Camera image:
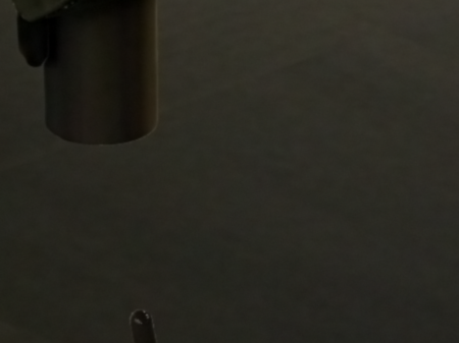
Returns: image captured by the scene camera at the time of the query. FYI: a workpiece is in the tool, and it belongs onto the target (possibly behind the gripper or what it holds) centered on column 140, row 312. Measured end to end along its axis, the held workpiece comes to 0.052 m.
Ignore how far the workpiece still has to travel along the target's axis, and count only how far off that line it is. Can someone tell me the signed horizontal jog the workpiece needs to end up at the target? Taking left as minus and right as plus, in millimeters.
+4 mm
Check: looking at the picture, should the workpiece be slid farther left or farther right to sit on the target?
Farther right
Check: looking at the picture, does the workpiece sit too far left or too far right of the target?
Too far left
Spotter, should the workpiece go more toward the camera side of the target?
No
